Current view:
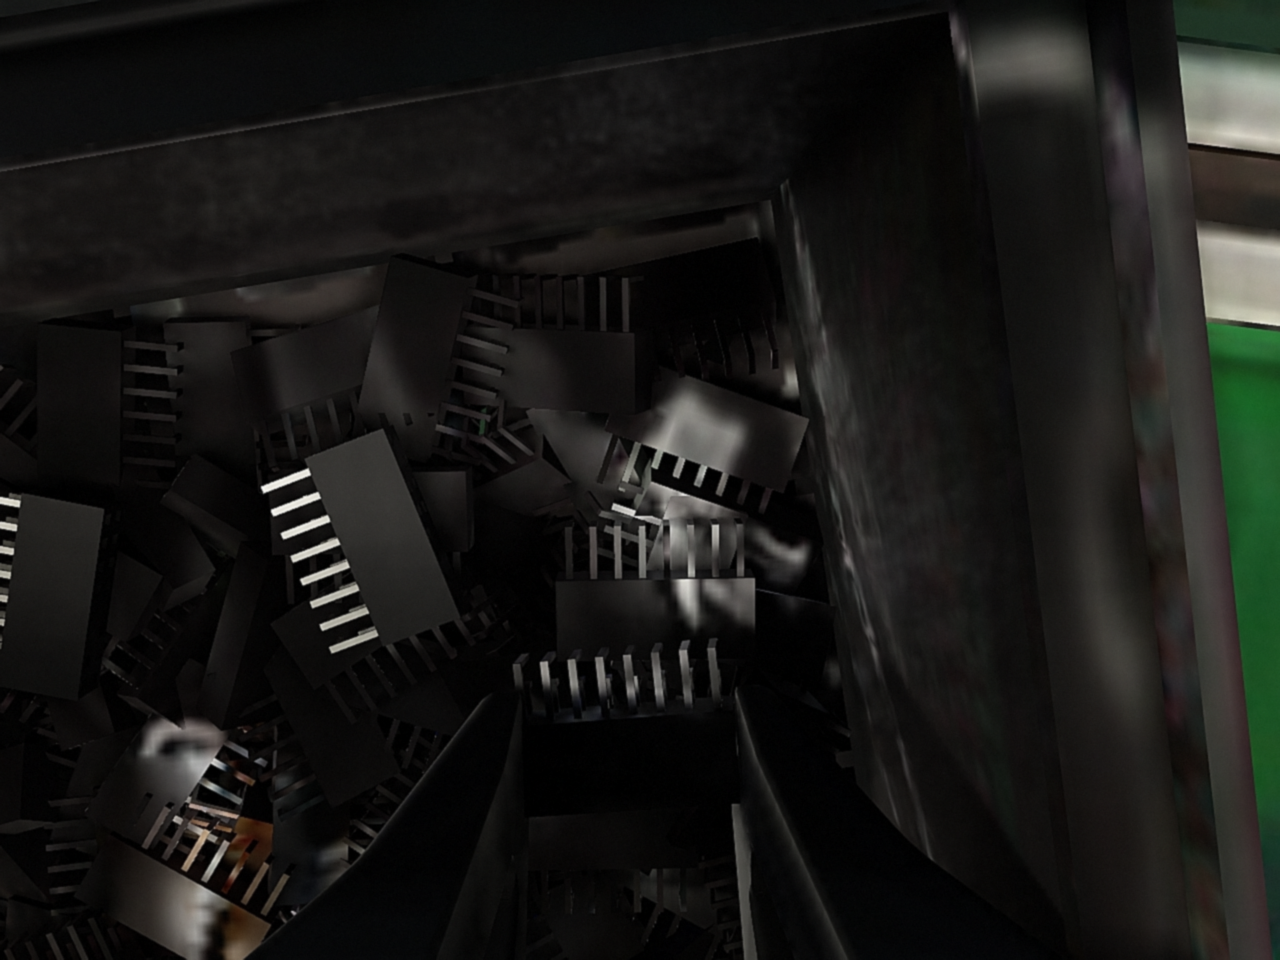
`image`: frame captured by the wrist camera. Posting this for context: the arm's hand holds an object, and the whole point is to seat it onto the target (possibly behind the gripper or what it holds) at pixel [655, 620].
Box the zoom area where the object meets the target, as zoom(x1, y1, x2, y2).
zoom(380, 480, 860, 960)
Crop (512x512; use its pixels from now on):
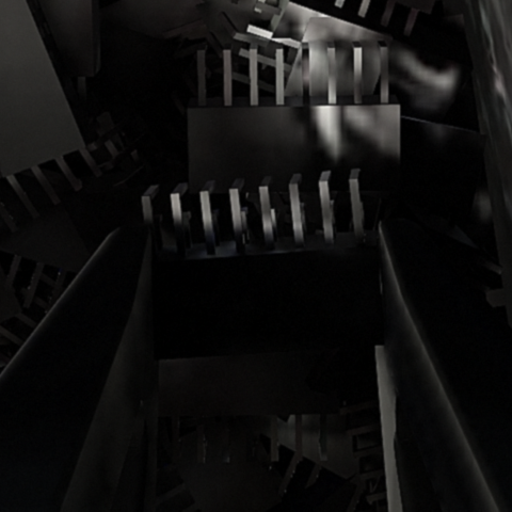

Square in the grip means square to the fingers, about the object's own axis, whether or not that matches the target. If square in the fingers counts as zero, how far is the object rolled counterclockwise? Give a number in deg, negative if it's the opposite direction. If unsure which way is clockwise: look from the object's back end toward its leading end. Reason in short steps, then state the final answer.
Across its leading end, its midline runs from (148, 263) to (380, 246)
Square in the fingers, that would run from (147, 254) to (380, 256)
So it's rolled about 5° counterclockwise
So: 5

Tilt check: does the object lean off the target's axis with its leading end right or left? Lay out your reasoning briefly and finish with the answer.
Leading end at (262, 255)
10 mm back along its center line: (248, 290)
If it were straight, that would be at (261, 295)
The difference has a component of 13.3 px left
At about 12.47 px/mm, that's 13.3 / 12.47 = 1.1 mm
Its back end leans asin(1.1 / 10) = 6° that way, so its leading end points right
So: Right

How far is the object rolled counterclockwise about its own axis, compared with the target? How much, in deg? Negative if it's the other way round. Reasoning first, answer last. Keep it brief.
Across its leading end, its midline runs from (148, 263) to (380, 246)
Matched to the target, that would run from (147, 253) to (380, 257)
So it's rolled about 5° counterclockwise
So: 5

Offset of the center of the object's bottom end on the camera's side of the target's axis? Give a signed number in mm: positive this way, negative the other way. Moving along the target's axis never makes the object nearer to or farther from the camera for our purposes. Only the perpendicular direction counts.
-6.3

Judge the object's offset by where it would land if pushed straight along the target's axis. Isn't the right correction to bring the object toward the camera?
Yes

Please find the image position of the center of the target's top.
(294, 149)

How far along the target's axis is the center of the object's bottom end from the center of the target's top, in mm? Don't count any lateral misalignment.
Can't tell exactly when looking along the axis: roughly 4 to 18 mm. A look from the side would help.

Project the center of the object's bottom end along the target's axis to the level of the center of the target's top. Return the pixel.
(264, 212)
